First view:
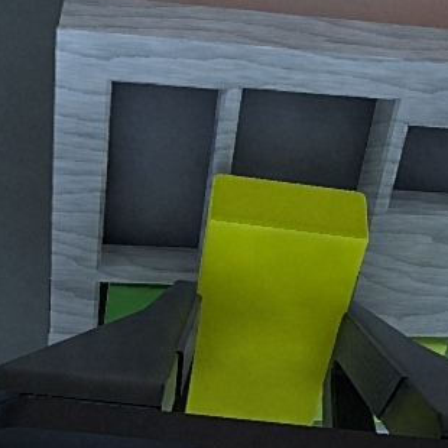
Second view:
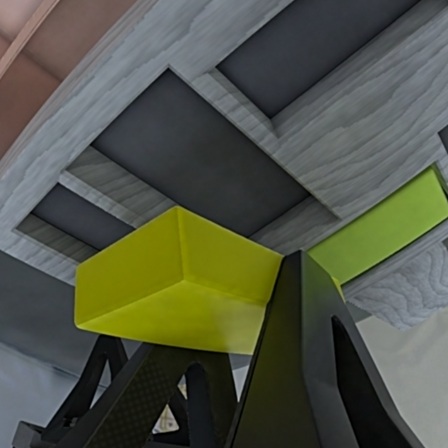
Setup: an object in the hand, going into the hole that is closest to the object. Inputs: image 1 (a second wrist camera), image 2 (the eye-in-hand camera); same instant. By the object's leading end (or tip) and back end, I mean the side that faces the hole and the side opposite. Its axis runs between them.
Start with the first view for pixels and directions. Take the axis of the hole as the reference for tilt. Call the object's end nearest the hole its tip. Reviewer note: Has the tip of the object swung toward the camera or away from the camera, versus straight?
The tip has swung 6° toward the camera.

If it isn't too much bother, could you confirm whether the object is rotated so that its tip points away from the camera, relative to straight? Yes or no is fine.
No

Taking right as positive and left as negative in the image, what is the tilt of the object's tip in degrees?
8°

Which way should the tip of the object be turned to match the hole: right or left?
Left

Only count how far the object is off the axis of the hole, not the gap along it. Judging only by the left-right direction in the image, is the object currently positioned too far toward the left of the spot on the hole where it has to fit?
Yes

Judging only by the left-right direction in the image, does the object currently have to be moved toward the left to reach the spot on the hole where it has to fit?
No

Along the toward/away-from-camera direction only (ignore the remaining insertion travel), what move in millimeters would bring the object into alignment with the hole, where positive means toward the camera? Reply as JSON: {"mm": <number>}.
{"mm": 5.1}
